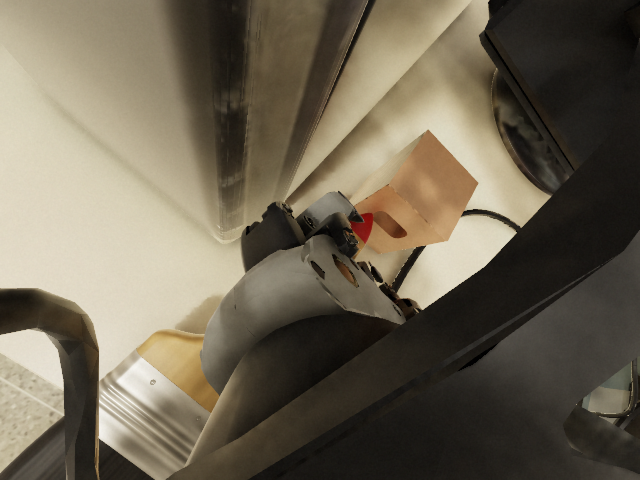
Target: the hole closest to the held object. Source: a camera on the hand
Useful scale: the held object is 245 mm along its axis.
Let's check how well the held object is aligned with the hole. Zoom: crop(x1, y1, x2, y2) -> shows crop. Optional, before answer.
crop(310, 140, 430, 260)
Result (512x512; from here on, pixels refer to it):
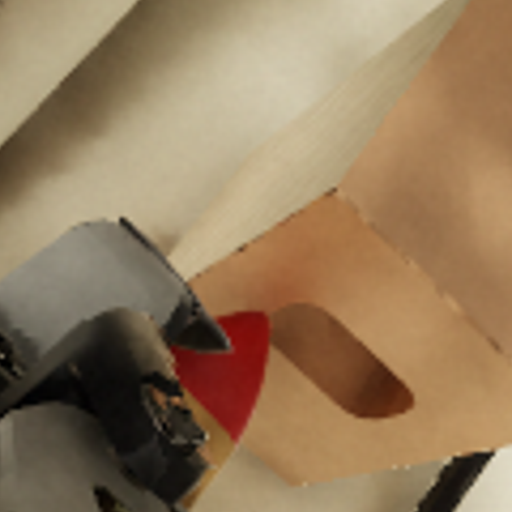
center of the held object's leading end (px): (262, 315)
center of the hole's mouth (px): (336, 363)
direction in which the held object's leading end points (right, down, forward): [0.64, -0.69, 0.33]
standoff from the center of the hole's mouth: 1 mm
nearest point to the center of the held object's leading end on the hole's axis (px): (333, 367)
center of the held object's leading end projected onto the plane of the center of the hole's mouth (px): (264, 312)
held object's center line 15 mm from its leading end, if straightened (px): (219, 375)
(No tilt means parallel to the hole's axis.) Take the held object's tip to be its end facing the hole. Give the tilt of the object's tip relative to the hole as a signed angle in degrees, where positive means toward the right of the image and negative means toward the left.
+5°
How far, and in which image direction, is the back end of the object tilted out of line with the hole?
5° to the left
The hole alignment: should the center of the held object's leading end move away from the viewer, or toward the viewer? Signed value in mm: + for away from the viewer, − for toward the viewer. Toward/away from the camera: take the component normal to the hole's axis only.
2
